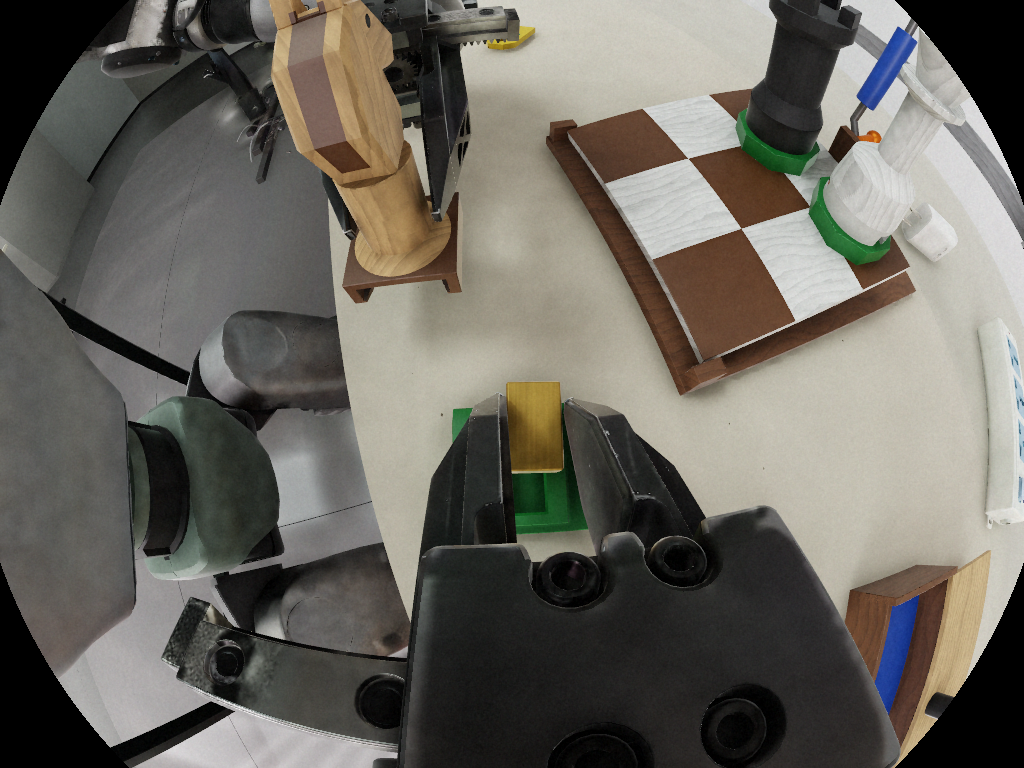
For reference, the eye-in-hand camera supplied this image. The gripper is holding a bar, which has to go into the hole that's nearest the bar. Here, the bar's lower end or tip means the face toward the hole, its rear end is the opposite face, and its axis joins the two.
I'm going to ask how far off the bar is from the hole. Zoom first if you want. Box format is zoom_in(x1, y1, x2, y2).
zoom_in(410, 310, 690, 590)
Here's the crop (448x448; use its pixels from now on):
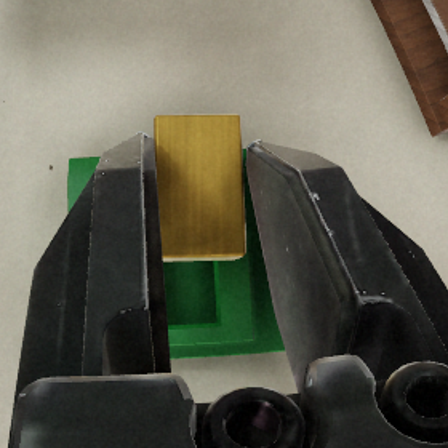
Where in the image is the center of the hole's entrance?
(174, 260)
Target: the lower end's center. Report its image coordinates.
(195, 195)
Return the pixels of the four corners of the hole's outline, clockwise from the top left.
(127, 195), (214, 190), (222, 327), (132, 331)
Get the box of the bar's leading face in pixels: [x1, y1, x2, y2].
[154, 132, 237, 261]
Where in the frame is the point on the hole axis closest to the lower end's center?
(173, 260)
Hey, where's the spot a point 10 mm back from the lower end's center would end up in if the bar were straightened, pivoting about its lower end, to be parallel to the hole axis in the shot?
(196, 186)
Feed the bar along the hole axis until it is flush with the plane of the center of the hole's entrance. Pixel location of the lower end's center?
(195, 197)
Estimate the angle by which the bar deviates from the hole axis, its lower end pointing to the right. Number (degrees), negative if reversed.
-2
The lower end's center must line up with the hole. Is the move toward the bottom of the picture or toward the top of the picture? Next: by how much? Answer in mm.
13 mm down
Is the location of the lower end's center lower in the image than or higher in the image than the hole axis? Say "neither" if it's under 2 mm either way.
higher
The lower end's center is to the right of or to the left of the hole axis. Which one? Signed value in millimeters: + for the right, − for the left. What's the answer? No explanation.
4
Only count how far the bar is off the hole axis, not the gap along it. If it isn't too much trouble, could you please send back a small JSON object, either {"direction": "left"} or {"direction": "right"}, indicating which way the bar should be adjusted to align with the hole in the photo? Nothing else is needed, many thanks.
{"direction": "left"}
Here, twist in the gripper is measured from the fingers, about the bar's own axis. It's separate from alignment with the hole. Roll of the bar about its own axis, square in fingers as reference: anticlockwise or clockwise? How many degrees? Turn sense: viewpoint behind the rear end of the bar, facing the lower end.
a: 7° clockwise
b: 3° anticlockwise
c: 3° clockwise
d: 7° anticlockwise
c
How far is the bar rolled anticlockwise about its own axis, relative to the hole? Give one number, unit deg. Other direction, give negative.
-2
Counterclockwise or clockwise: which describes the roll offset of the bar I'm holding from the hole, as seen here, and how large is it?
Clockwise, 2°.
